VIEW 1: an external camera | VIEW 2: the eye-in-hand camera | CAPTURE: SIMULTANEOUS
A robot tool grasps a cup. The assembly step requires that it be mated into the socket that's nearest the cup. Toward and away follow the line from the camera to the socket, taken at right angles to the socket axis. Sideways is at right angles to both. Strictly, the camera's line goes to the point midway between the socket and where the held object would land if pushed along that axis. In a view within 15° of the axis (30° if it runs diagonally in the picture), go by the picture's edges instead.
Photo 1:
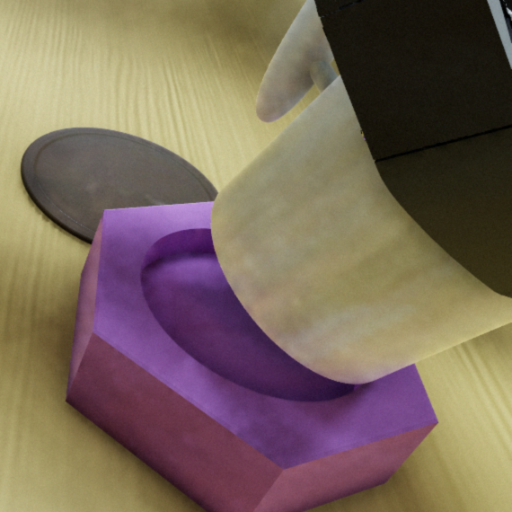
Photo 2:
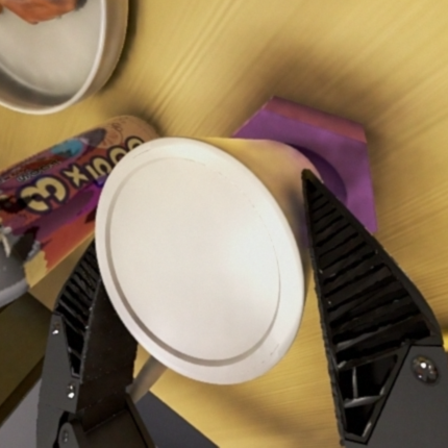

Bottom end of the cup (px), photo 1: [300, 276]
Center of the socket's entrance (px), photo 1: [255, 304]
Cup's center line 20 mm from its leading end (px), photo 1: [347, 244]
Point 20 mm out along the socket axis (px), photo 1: [279, 260]
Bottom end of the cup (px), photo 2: [266, 198]
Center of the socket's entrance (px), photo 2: [285, 195]
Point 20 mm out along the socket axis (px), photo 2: [280, 213]
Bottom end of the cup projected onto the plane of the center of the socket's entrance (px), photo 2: [270, 187]
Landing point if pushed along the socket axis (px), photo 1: [284, 304]

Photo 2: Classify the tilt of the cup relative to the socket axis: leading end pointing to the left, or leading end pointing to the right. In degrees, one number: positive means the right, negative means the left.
11

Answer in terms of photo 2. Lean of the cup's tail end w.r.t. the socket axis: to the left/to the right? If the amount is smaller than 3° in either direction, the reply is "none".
Left

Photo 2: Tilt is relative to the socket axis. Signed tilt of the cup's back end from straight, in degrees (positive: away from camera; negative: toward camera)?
-17°

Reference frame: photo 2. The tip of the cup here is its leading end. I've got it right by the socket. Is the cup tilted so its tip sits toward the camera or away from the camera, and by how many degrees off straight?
Tip away from the camera, 17°

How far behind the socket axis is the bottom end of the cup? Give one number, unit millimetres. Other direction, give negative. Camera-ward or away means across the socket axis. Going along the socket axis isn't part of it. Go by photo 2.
-2.4

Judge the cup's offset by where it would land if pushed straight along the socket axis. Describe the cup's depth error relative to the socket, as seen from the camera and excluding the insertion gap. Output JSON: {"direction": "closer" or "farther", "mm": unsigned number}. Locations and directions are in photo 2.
{"direction": "closer", "mm": 2.4}
